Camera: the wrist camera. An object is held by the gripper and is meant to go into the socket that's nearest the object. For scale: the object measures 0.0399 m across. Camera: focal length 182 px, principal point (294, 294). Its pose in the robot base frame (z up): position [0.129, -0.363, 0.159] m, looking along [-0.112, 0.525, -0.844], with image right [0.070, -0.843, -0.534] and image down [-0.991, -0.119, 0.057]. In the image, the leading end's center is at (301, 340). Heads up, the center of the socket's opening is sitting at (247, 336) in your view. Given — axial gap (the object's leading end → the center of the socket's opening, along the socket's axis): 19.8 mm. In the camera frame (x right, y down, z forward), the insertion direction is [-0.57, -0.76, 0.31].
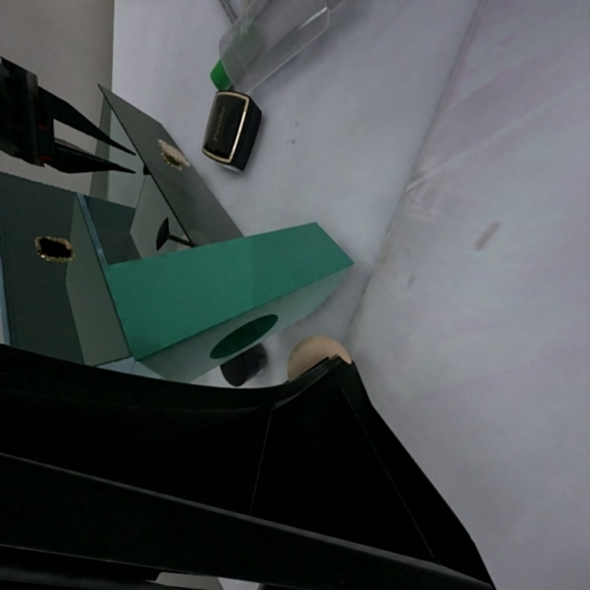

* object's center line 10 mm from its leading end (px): (310, 354)
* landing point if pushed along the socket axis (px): (284, 316)
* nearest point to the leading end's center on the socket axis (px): (264, 365)
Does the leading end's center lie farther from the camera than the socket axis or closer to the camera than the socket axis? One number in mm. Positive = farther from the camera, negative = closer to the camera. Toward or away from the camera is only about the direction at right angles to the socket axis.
+9.7
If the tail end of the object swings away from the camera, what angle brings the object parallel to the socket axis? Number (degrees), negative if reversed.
-1
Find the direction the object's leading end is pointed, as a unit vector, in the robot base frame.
[0.71, 0.71, -0.01]
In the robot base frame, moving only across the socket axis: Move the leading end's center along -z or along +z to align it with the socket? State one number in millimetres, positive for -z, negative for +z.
-24.7
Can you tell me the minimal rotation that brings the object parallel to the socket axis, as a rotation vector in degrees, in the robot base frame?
[0, 0, 2]
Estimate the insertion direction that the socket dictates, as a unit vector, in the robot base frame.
[0.68, 0.73, 0.00]
